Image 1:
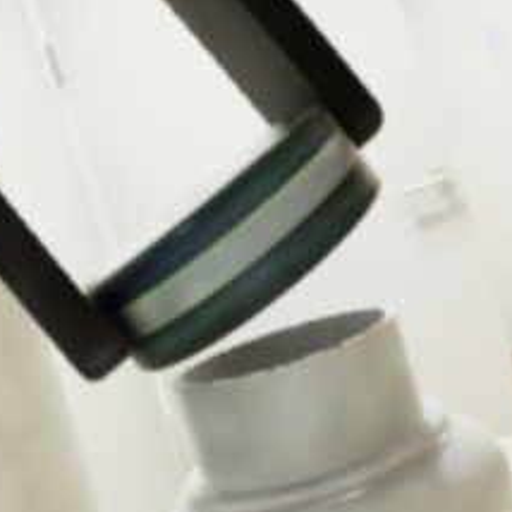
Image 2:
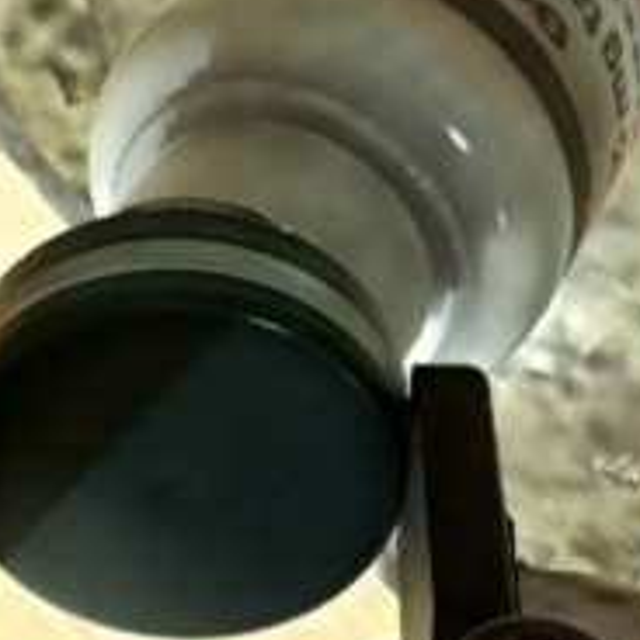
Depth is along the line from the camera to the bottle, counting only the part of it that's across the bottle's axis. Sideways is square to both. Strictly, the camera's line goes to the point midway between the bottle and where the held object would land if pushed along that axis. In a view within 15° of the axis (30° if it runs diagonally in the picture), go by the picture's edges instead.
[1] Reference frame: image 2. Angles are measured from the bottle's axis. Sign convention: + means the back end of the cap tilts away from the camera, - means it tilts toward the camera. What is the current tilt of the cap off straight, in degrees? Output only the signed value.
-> -10
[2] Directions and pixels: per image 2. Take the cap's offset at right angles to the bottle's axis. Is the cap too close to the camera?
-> Yes.
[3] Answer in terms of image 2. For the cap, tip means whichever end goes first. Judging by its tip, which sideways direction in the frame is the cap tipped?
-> Left
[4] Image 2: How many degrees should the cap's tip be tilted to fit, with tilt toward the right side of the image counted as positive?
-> 18°
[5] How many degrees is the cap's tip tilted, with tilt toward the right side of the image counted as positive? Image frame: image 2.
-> -18°
